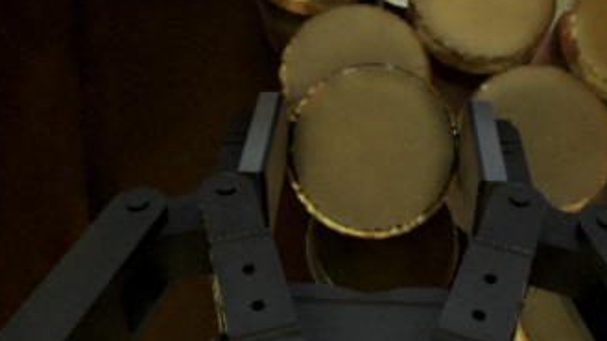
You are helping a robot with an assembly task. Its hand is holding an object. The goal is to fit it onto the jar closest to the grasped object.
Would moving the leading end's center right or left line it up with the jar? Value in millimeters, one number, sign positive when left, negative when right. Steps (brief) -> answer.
Leading end at (372, 150), jar at (384, 233)
Gap along the axis ≈ 14.3 mm
Pushed straight on, it lands at (371, 162)
Its miss has a component of 11.8 px left
Scale that way ≈ 3.22 px/mm
Offset = 11.8 / 3.22 = 3.7 mm
=> -3.7
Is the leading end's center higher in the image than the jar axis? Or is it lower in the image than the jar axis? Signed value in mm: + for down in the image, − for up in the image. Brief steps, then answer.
Leading end at (372, 150), jar at (384, 233)
Gap along the axis ≈ 14.3 mm
Pushed straight on, it lands at (371, 162)
Its miss has a component of 71.5 px up in the image
Scale that way ≈ 3.19 px/mm
Offset = 71.5 / 3.19 = 22.4 mm
=> -22.4
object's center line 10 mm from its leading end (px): (372, 147)
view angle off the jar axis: 8 deg
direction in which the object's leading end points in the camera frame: [0.01, 0.16, 0.99]
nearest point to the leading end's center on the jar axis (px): (385, 226)
